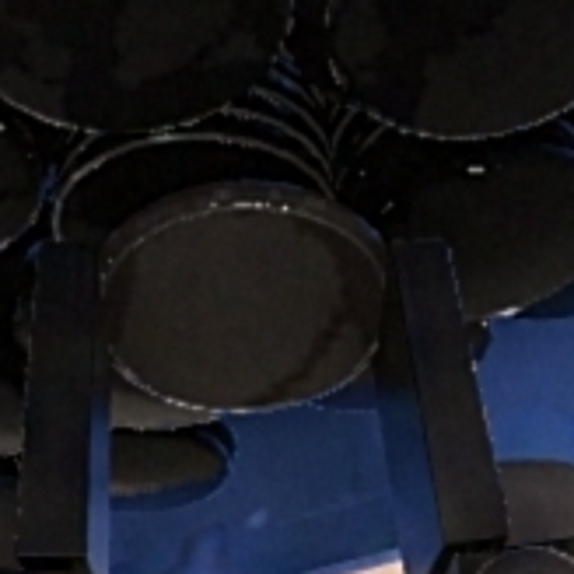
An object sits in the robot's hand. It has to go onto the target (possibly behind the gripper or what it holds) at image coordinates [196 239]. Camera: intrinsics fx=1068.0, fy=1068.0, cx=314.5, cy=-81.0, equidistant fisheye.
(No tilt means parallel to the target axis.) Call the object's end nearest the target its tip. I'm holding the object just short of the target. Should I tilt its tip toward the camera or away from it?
Toward the camera.
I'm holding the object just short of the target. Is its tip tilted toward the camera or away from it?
Away from the camera.
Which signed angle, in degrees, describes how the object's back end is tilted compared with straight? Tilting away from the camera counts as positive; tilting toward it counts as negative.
-11°
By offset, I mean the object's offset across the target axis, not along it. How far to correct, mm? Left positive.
5 mm
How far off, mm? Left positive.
-5 mm
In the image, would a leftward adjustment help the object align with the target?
Yes
